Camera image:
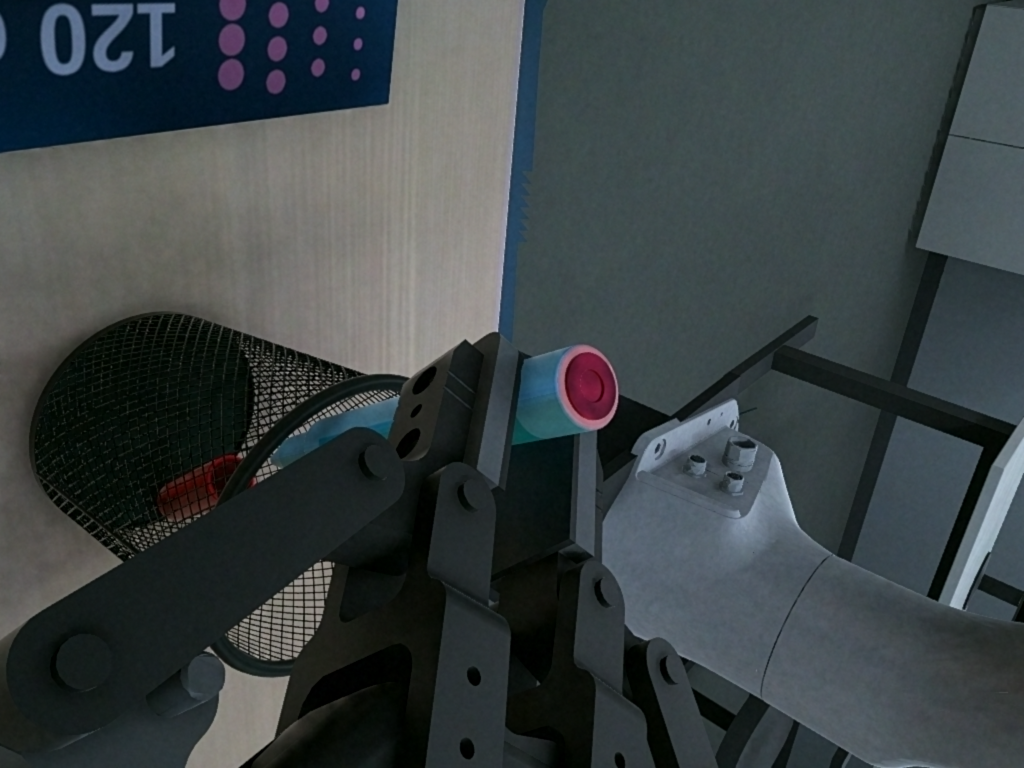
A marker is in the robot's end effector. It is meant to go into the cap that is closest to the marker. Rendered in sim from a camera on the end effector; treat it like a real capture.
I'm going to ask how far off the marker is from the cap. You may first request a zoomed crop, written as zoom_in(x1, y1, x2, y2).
zoom_in(190, 390, 340, 540)
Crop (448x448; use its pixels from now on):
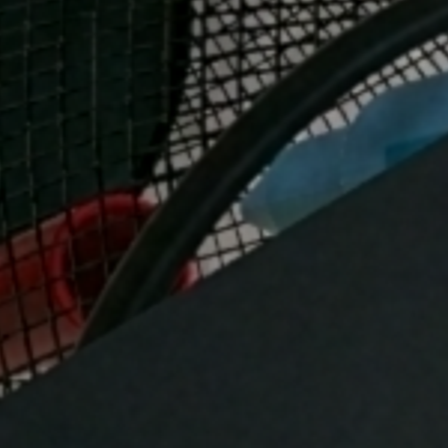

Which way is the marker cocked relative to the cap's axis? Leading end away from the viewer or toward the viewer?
away

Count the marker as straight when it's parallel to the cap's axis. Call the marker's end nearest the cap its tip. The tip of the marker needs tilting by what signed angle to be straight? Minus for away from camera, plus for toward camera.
+6°

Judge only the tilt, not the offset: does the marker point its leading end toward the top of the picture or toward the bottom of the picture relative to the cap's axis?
up

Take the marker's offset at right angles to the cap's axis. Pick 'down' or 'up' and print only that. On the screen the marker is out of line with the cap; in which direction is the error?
up

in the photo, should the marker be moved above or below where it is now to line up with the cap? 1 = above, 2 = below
2

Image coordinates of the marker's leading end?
(252,209)

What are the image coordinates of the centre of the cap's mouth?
(125,267)

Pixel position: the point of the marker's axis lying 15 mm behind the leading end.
(319,194)

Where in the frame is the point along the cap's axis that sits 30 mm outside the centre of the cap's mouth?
(261,214)

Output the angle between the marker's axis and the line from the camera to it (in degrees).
25 degrees

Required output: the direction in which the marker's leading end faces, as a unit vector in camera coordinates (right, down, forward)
[-0.64, 0.17, 0.75]

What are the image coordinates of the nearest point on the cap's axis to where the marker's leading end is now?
(253,217)
